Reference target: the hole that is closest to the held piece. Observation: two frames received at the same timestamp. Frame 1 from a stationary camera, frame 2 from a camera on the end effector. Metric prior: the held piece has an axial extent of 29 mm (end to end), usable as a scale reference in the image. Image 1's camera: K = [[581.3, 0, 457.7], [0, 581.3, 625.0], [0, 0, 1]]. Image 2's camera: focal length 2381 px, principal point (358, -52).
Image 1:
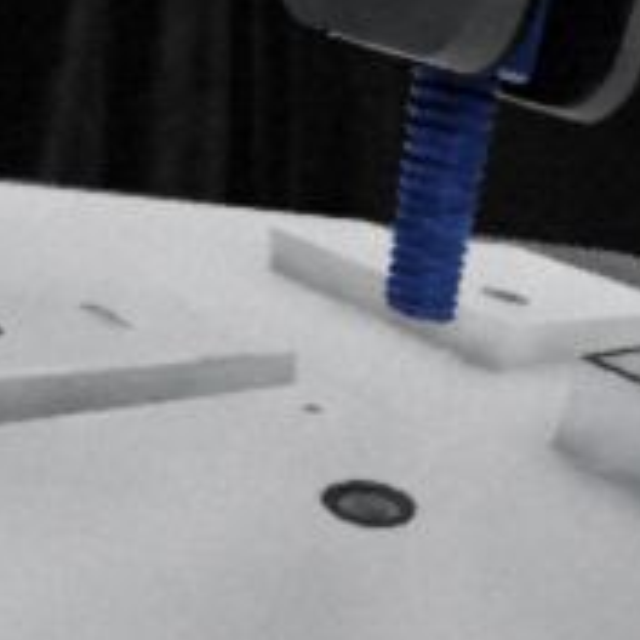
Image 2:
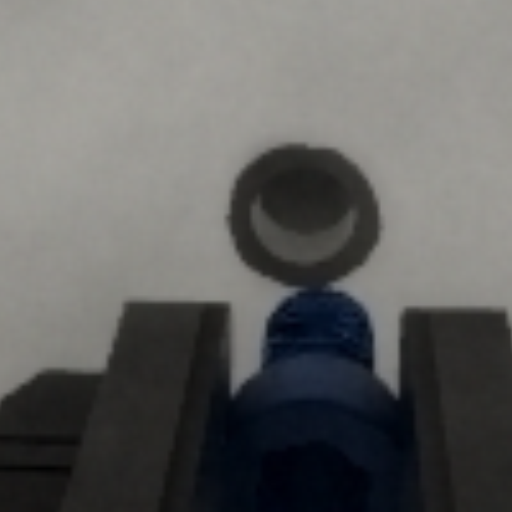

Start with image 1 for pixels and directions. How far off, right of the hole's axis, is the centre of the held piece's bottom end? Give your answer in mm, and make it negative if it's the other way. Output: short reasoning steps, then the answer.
Leading end at (419, 309), hole at (370, 502)
Gap along the axis ≈ 24.8 mm
Pushed straight in, it lands at (389, 506)
Its miss has a component of 20.1 px right
Scale that way ≈ 7.38 px/mm
Offset = 20.1 / 7.38 = 2.7 mm
=> 2.7
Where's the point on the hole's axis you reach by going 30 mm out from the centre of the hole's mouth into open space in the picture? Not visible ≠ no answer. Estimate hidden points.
(401, 249)
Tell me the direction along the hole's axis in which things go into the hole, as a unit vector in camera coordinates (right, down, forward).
[-0.21, 0.75, 0.63]
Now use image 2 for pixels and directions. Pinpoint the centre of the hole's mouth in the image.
(303, 217)
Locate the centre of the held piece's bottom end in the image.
(319, 336)
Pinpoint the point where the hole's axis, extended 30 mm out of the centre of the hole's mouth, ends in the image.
(293, 332)
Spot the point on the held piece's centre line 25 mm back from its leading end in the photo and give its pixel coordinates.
(312, 472)
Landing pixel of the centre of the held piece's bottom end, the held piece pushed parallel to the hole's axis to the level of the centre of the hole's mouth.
(324, 241)
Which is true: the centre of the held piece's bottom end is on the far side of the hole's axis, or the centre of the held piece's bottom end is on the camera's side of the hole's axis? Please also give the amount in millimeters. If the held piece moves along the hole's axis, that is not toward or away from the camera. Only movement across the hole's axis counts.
far side, 2.0 mm
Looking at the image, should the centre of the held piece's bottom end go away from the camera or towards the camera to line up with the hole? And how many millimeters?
towards, 2.0 mm
